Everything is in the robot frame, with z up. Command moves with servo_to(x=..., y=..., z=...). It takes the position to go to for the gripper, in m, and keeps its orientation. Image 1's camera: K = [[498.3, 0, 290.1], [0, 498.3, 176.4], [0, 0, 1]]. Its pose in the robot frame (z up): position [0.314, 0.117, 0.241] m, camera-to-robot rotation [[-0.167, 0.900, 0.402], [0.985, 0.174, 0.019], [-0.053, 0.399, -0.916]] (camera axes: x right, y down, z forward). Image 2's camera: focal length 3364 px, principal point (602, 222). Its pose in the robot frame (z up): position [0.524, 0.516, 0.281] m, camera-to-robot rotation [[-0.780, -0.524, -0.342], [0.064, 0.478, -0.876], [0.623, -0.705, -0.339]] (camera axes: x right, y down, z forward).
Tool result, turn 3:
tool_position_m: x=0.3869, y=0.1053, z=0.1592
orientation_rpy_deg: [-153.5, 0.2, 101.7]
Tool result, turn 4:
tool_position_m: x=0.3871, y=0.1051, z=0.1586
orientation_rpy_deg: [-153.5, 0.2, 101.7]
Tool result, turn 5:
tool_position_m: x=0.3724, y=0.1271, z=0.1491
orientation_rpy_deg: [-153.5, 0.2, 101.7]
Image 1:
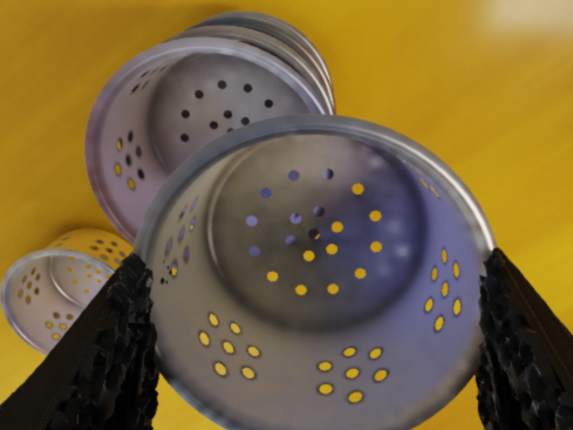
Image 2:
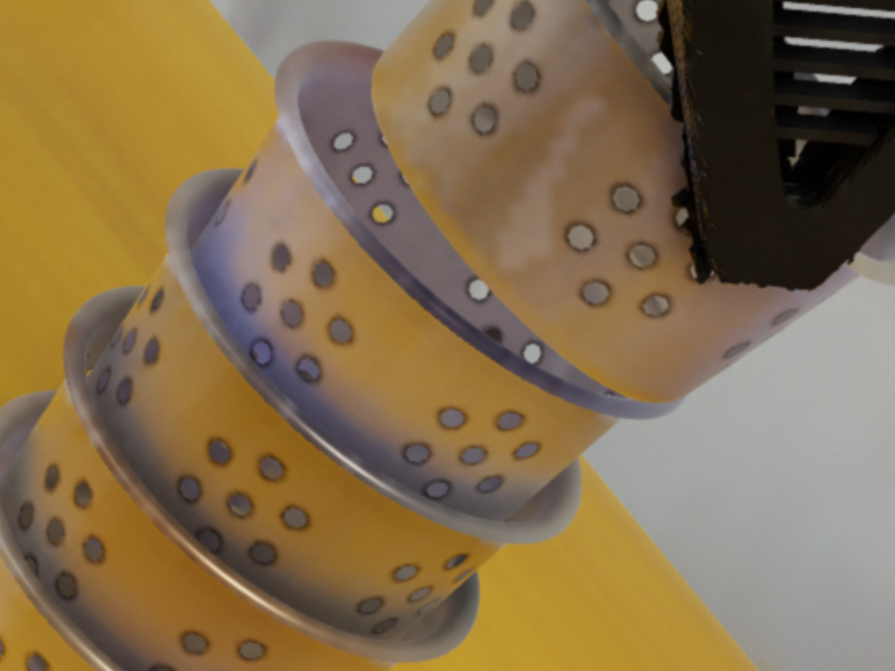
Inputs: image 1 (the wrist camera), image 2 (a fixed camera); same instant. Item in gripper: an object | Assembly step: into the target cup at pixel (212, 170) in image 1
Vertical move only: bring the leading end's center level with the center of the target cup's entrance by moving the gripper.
servo_to(x=0.3724, y=0.1271, z=0.1355)
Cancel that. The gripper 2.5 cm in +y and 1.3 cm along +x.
servo_to(x=0.3854, y=0.1521, z=0.1491)
